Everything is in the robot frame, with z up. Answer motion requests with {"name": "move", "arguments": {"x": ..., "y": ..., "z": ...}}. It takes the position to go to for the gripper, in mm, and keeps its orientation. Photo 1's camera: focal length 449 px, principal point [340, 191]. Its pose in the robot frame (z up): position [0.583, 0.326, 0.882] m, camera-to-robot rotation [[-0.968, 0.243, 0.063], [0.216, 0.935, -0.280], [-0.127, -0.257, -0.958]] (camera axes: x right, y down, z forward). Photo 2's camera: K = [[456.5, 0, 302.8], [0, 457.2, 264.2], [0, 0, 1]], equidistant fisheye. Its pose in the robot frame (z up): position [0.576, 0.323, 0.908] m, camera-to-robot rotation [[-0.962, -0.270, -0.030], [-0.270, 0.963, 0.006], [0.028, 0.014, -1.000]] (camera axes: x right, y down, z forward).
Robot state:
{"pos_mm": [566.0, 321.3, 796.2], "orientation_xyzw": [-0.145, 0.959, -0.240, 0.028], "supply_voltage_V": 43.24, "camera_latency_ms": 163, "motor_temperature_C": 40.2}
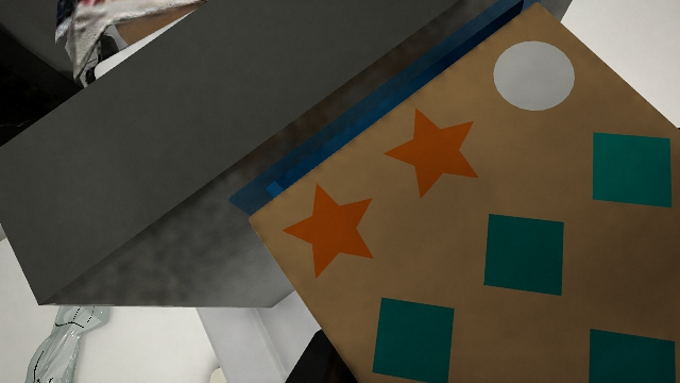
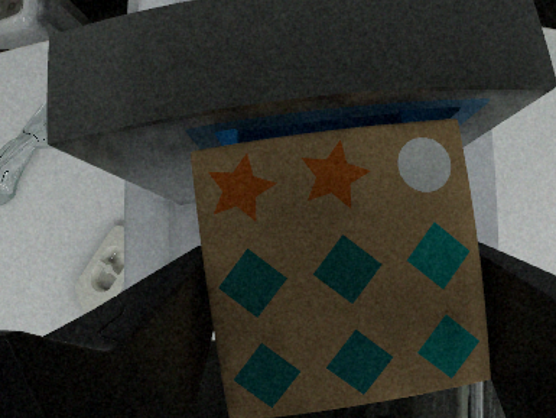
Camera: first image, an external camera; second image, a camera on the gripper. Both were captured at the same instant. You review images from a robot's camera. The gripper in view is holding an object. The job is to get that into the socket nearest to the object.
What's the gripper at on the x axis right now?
566.0
